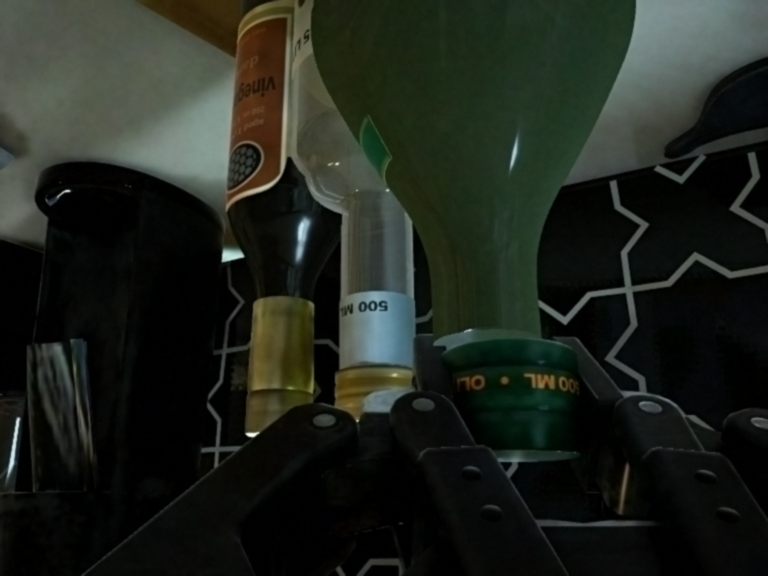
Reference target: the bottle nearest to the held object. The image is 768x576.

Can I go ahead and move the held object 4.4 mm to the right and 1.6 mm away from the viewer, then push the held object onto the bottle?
Not yet. That move goes the wrong way. Shift the held object 4.4 mm to the left and 1.6 mm away from the viewer. Then slide it straight on.

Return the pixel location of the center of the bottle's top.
[487, 343]

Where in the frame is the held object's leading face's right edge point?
[576, 351]

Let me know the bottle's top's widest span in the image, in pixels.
109 px

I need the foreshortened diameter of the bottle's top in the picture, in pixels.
25 px

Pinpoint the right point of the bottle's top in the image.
[542, 340]

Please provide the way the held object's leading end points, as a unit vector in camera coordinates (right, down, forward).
[0.01, -0.95, 0.33]

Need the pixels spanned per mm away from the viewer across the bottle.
1.0

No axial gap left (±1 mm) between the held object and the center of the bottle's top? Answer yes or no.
no

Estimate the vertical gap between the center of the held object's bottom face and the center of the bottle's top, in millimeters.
3.0 mm
